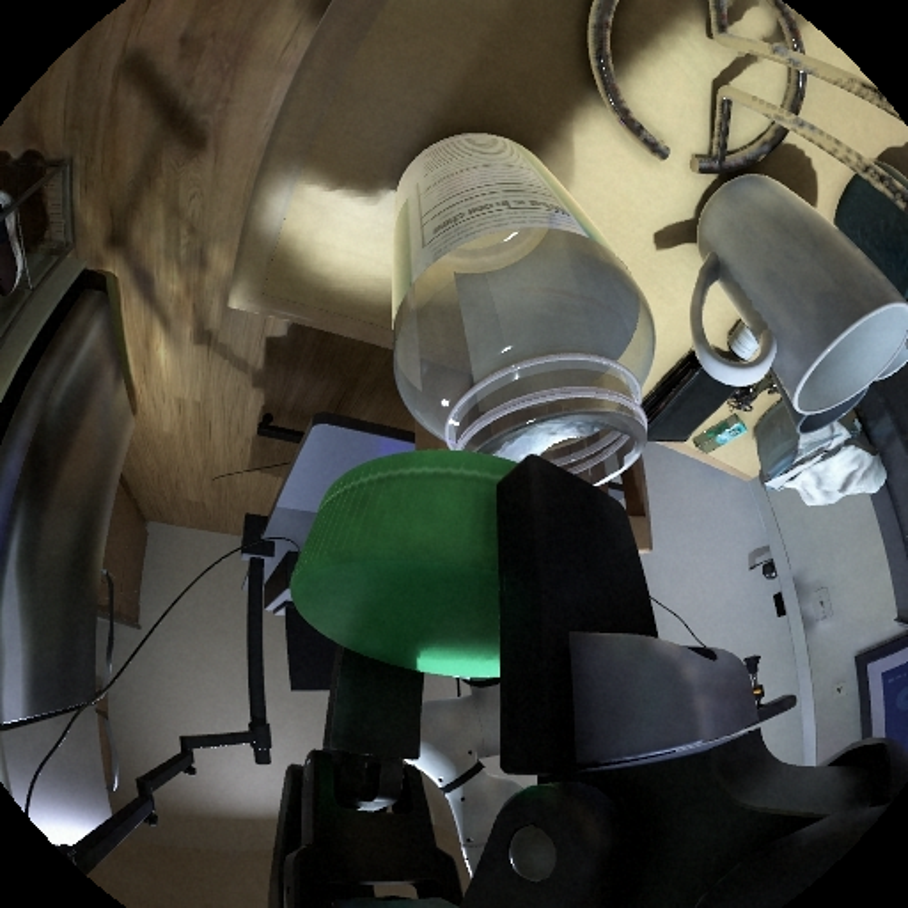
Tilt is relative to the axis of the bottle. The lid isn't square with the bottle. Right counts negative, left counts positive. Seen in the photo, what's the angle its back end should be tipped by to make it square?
-8°
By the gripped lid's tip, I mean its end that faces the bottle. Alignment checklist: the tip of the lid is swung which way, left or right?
right
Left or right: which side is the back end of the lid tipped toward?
Left
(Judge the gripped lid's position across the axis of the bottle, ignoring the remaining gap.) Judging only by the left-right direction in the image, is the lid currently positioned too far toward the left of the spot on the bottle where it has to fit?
Yes
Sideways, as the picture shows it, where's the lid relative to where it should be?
Too far left
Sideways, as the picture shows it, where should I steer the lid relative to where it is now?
Further right
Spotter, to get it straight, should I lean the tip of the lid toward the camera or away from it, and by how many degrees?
Toward the camera, 20°
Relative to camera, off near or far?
Near
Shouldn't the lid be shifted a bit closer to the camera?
No
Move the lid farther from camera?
Yes
